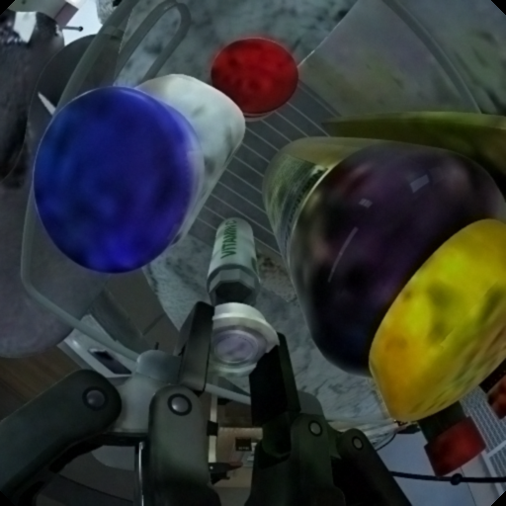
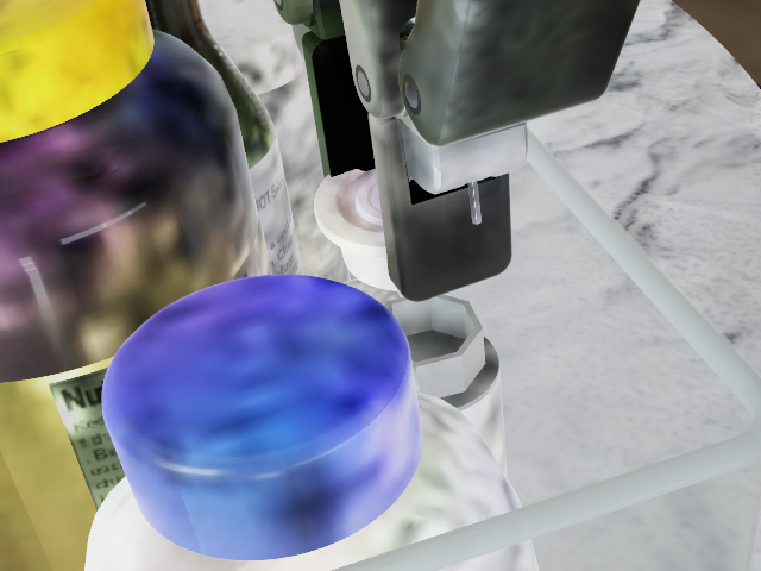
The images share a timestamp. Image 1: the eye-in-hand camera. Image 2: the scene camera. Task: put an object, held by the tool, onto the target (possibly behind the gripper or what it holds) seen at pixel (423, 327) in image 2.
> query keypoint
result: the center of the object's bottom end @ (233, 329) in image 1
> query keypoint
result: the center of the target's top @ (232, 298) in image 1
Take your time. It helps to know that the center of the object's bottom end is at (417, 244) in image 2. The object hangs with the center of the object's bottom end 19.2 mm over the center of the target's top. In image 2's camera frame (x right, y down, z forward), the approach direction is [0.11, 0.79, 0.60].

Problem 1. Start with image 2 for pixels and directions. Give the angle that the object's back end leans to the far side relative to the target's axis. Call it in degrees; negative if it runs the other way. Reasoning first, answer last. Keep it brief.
Leading end at (417, 244)
10 mm back along its center line: (409, 202)
If it were straight, that would be at (412, 200)
The difference has a component of 0.8 px to the near side
At about 2.94 px/mm, that's 0.8 / 2.94 = 0.3 mm
Its back end leans asin(0.3 / 10) = 2° that way, so its leading end points to the far side
Answer: -2
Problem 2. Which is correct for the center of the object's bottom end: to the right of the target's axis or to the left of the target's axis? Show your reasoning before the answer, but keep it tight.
Leading end at (417, 244), target at (423, 327)
Gap along the axis ≈ 19.2 mm
Pushed straight on, it lands at (426, 322)
Its miss has a component of 3.9 px right
Scale that way ≈ 5.0 px/mm
Offset = 3.9 / 5.0 = 0.8 mm
Answer: Right
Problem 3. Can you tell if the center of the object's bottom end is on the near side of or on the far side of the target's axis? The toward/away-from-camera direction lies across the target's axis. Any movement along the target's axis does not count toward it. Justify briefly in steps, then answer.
Image 2: leading end at (417, 244), target at (423, 327)
Image 1: leading end at (233, 329), target at (232, 298)
Let g be the gap along the axis, d the offset away from image 2's camera, and s the offset to the right in image 2
s ≈ 0.8 mm
In image 2 it looks 15.8 mm out along the axis: 0.77 g + 0.63 d = 15.8
In image 1 it looks 0.3 mm across the axis (right is positive): 0.67 d - 0.75 s = 0.3
Solving: g = 19.4 mm, d = 1.3 mm
Answer: Far side
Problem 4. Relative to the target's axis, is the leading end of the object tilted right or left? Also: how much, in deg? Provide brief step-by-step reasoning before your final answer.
Leading end at (417, 244)
10 mm back along its center line: (409, 202)
If it were straight, that would be at (412, 200)
The difference has a component of 3.7 px left
At about 5.4 px/mm, that's 3.7 / 5.4 = 0.7 mm
Its back end leans asin(0.7 / 10) = 4° that way, so its leading end points right
Answer: 4° right
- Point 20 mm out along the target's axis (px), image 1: (232, 328)
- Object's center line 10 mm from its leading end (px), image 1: (233, 345)
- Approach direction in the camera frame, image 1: [-0.06, -0.45, 0.89]
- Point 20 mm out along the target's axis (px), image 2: (413, 245)
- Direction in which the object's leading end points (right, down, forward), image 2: [0.18, 0.77, 0.62]
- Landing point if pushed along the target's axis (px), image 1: (233, 301)
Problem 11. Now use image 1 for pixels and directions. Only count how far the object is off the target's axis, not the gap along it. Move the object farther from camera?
No
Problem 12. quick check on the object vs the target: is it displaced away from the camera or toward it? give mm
away from the camera, 1.5 mm
